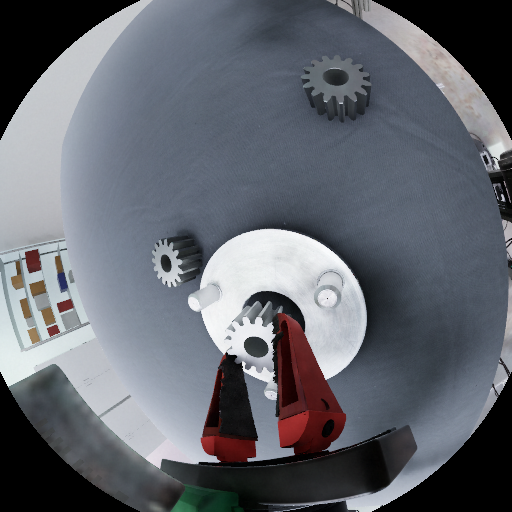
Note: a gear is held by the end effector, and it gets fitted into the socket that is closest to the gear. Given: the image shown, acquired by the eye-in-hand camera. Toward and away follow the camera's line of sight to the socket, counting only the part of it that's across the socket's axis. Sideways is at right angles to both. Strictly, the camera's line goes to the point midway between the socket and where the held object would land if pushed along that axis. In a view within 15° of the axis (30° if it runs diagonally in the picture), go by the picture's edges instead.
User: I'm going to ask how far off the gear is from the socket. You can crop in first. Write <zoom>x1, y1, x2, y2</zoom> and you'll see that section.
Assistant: <zoom>210, 250, 330, 370</zoom>
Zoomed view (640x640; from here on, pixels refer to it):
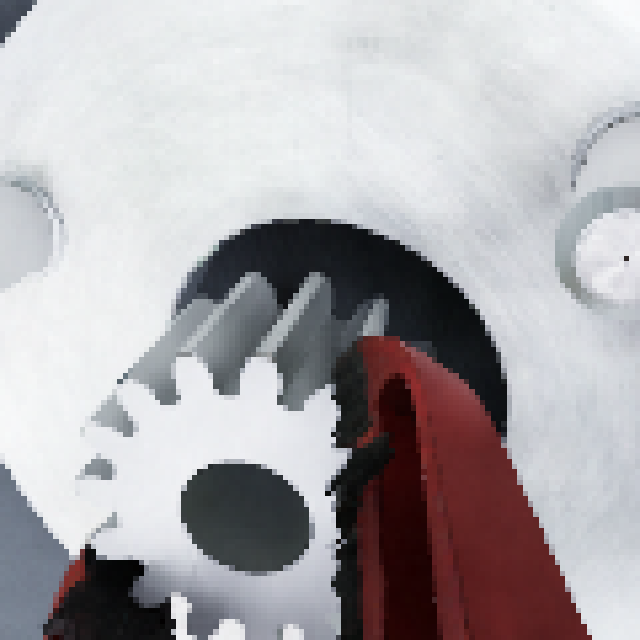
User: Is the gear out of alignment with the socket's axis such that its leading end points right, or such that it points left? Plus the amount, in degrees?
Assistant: left, 5°
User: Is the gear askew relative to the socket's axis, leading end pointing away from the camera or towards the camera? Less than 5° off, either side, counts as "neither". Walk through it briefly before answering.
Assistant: Leading end at (300,418)
20 mm back along its center line: (258,495)
If it were straight, that would be at (235,500)
The difference has a component of 16.2 px towards the camera
At about 6.05 px/mm, that's 16.2 / 6.05 = 2.7 mm
Its rear end leans asin(2.7 / 20) = 8° that way, so its leading end points away from the camera
So: away
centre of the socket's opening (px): (328,387)
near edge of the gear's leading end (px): (386,299)
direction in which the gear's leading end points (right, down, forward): [0.29, -0.12, 0.95]
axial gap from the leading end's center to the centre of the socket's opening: 9.2 mm
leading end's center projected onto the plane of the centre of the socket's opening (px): (325,385)
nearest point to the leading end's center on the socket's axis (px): (303,420)
